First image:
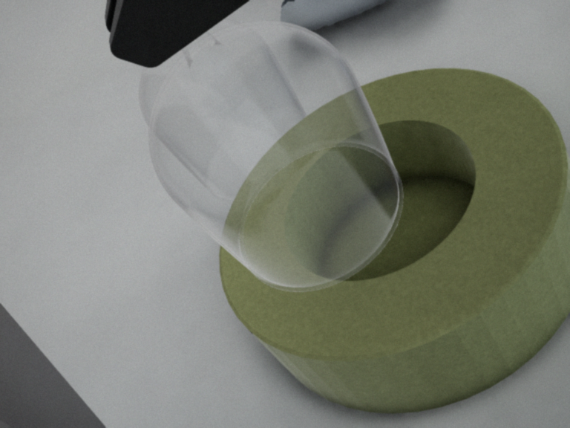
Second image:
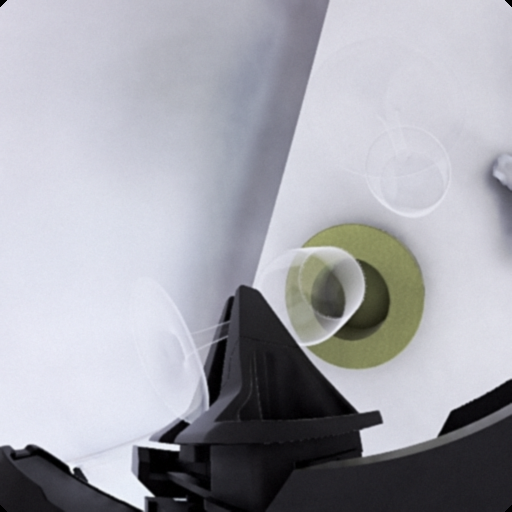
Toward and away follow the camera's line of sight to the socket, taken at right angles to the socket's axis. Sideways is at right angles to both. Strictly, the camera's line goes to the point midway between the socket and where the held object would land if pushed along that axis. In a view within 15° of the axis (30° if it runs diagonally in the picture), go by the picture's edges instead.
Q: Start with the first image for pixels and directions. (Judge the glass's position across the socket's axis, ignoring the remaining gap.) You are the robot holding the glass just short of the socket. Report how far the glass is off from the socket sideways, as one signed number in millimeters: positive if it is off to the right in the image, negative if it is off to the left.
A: -17.4 mm

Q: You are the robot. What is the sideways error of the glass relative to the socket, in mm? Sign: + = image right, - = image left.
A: -17.4 mm

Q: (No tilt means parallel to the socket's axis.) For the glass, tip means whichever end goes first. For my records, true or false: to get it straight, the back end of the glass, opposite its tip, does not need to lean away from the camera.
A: False
